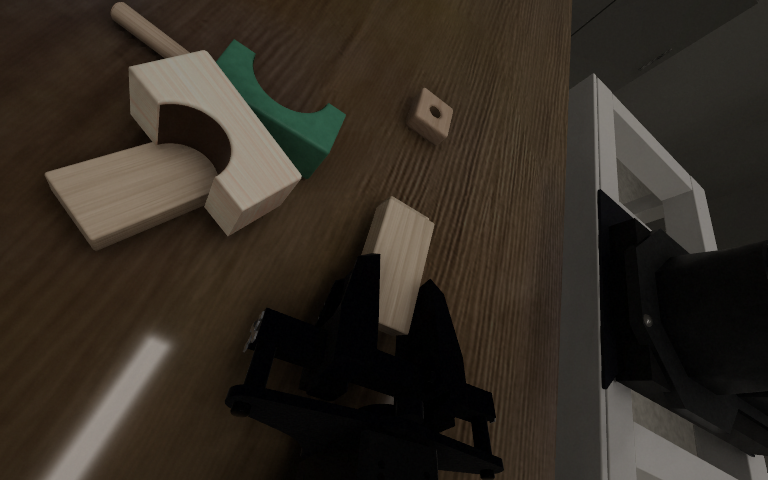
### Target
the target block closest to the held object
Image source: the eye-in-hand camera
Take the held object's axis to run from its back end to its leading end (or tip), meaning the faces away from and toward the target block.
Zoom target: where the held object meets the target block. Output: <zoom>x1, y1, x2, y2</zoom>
<zoom>210, 120, 480, 390</zoom>
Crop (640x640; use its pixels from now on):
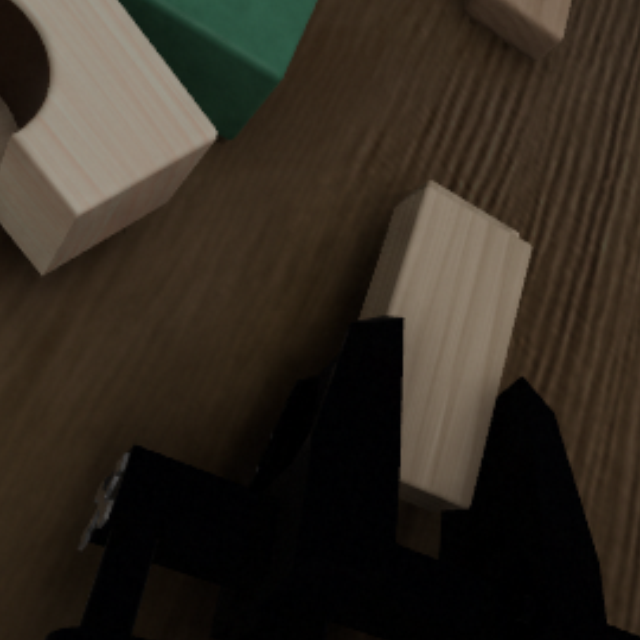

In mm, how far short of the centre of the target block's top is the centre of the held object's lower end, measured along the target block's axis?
4.6 mm

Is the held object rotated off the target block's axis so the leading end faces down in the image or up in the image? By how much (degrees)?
up, 3°

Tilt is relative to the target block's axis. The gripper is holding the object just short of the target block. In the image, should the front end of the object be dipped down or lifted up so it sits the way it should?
down

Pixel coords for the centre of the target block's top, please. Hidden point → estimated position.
(452, 307)

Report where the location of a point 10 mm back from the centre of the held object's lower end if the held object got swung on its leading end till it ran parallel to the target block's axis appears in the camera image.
(439, 340)

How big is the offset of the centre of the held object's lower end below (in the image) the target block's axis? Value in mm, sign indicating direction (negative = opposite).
4.9

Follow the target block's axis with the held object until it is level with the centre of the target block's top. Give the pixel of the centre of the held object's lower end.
(400, 358)

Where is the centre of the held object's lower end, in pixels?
(412, 353)

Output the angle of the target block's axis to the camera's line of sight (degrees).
39°

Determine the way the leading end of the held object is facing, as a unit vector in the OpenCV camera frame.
[-0.51, 0.25, 0.82]

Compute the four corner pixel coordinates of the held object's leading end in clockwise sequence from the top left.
(394, 205), (496, 262), (432, 513), (310, 463)

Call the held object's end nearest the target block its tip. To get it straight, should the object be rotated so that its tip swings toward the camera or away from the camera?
Toward the camera

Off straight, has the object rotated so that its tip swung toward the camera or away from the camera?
Away from the camera

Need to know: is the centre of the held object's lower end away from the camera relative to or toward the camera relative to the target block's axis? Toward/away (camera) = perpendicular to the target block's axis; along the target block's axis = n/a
toward

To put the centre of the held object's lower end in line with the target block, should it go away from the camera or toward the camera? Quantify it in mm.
away, 18.6 mm

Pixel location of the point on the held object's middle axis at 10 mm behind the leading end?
(438, 343)
